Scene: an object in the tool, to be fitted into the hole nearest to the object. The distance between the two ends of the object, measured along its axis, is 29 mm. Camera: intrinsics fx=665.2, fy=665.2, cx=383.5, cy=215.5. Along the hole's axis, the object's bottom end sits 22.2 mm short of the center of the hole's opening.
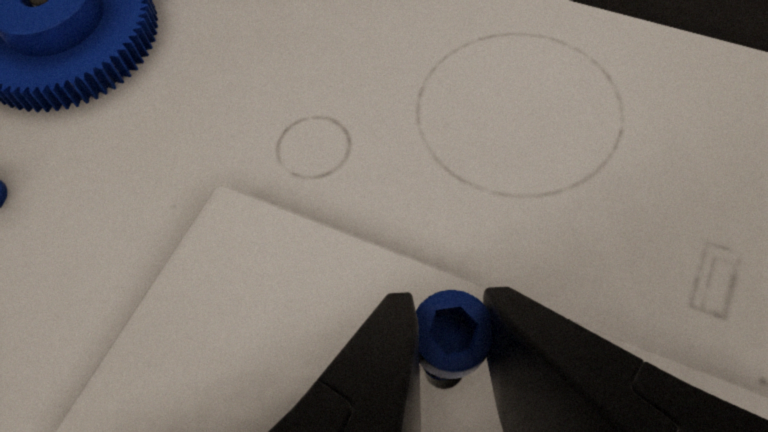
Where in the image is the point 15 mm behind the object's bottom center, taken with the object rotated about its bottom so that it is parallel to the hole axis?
(441, 333)
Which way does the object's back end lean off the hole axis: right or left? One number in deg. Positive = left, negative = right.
-3.3
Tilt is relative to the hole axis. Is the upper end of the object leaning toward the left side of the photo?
No
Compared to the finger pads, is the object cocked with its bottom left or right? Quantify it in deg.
0.8° right
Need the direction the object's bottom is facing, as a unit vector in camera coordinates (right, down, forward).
[0.02, 0.36, 0.93]
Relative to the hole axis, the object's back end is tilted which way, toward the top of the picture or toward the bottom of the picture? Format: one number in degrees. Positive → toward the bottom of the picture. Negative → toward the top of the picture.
7.6
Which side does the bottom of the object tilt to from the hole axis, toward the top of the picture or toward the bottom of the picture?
Up
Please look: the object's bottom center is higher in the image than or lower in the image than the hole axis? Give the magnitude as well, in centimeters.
0.43 cm lower
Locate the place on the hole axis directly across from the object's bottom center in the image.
(443, 337)
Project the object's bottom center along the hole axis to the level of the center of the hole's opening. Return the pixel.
(441, 387)
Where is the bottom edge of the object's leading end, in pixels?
(442, 380)
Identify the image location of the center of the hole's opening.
(443, 368)
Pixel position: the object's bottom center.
(441, 358)
